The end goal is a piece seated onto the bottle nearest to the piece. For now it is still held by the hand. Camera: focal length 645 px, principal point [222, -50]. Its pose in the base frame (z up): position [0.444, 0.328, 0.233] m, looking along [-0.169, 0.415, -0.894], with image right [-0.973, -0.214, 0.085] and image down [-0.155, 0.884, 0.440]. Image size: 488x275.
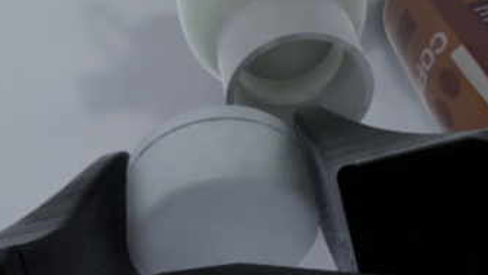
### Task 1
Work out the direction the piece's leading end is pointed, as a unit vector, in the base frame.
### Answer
[0.04, -0.05, -1.00]
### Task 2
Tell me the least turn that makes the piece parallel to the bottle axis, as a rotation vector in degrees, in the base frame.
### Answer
[3, 2, 0]
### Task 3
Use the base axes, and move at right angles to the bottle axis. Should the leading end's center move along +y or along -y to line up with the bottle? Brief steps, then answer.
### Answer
Move right ≈ 21.5 mm, along [-0.93, -0.38, 0.00]
Move to the far side ≈ -10.4 mm, along [-0.38, 0.93, 0.00]
y: 21.5 × -0.38 + -10.4 × 0.93 = -17.8 mm
Answer: -y
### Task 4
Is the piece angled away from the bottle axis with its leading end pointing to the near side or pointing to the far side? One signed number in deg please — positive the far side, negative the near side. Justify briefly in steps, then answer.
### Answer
Leading end at [216, 171]
10 mm back along its center line: [220, 210]
If it were straight, that would be at [219, 208]
The difference has a component of 2.2 px to the far side
At about 3.5 px/mm, that's 2.2 / 3.5 = 0.6 mm
Its back end leans asin(0.6 / 10) = 3° that way, so its leading end points to the near side
Answer: -3
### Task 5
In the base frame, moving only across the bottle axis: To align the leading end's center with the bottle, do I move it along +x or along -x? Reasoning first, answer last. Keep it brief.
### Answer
Move right ≈ 21.5 mm, along [-0.93, -0.38, 0.00]
Move to the far side ≈ -10.4 mm, along [-0.38, 0.93, 0.00]
x: 21.5 × -0.93 + -10.4 × -0.38 = -16.0 mm
Answer: -x
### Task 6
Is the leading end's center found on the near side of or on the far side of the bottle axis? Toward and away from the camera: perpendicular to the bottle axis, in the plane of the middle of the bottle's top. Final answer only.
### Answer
far side
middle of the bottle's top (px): [300, 95]
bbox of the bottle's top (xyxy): [225, 32, 374, 153]
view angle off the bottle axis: 41°
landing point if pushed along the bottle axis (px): [213, 149]
